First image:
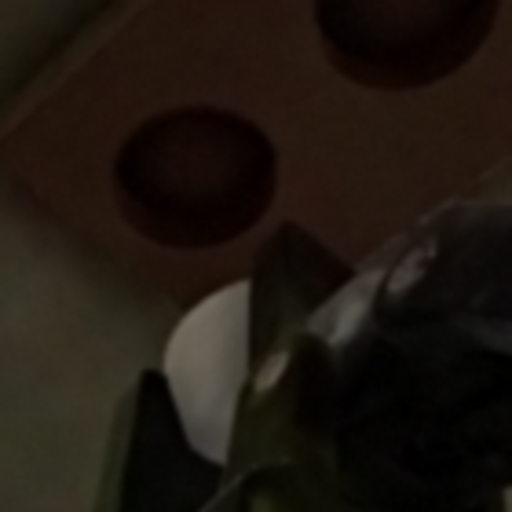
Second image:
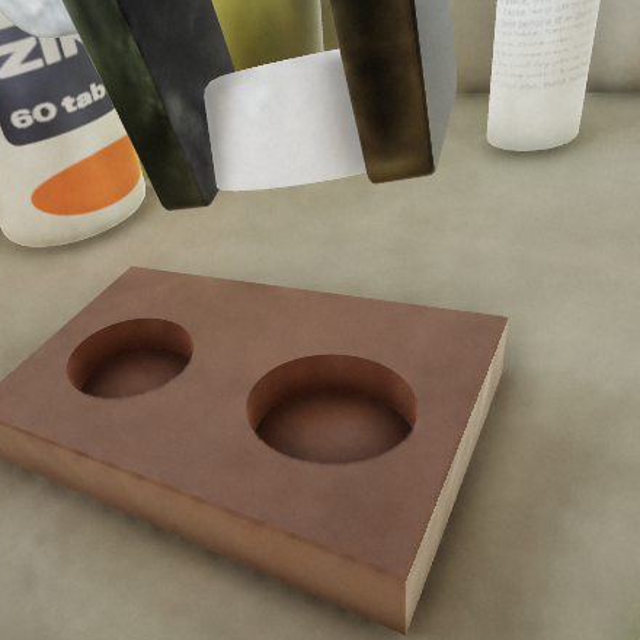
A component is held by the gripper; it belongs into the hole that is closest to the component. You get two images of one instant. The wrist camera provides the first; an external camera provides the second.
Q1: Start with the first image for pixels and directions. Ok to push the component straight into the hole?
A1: Not yet. Tilt the component's back end 14° to the left and 6° nearer to the camera, pivoting on its leading end. Shift the component 7.5 mm to the left and 3.1 mm nearer to the camera. Then slide it straight in.
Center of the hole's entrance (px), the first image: (194, 180)
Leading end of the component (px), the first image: (251, 342)
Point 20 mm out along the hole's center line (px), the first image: (194, 257)
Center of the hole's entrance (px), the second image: (328, 403)
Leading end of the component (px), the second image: (305, 172)
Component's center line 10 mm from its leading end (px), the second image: (297, 94)
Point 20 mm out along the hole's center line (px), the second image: (318, 299)
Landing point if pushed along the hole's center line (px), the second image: (324, 371)
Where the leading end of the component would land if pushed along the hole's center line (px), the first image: (243, 196)
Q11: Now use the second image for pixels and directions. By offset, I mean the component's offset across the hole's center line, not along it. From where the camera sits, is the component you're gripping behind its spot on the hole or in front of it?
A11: Behind
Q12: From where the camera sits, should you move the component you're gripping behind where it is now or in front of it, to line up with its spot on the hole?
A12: In front
